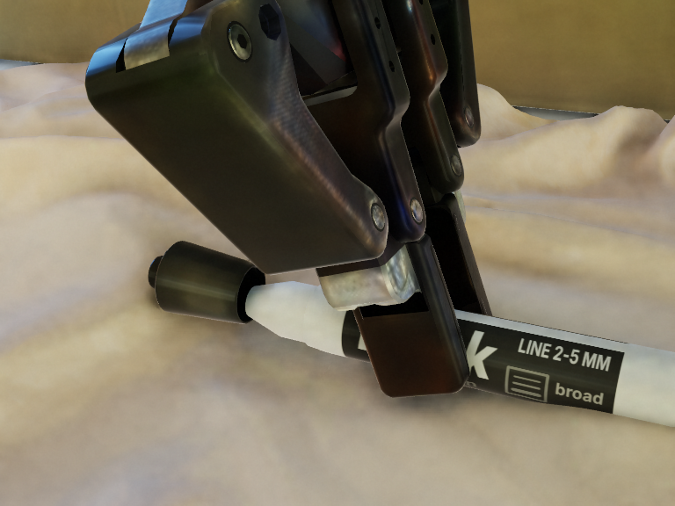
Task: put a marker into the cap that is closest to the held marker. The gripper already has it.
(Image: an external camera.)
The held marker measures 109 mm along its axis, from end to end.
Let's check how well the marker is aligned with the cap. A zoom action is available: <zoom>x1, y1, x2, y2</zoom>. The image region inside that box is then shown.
<zoom>210, 210, 390, 390</zoom>
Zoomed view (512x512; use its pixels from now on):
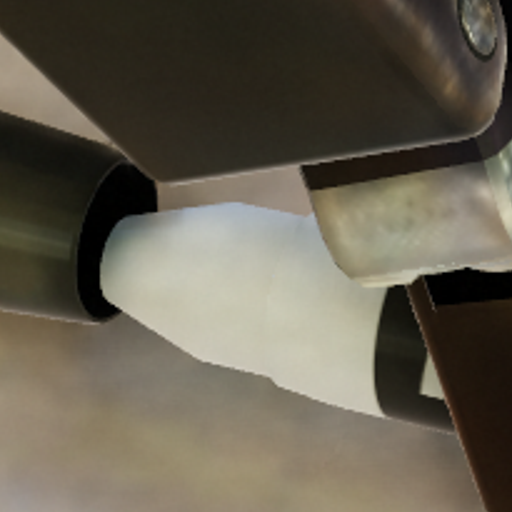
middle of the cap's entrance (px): (117, 239)
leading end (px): (121, 259)
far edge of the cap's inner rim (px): (151, 248)
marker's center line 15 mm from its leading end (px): (271, 292)
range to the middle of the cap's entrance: 24.4 cm
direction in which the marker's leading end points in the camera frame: [-0.91, -0.18, 0.37]
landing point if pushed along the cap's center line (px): (116, 258)
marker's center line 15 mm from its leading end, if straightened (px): (270, 295)
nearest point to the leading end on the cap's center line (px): (122, 240)
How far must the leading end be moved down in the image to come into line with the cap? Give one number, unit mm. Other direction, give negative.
-2
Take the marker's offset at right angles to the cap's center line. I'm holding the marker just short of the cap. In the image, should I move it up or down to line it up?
up
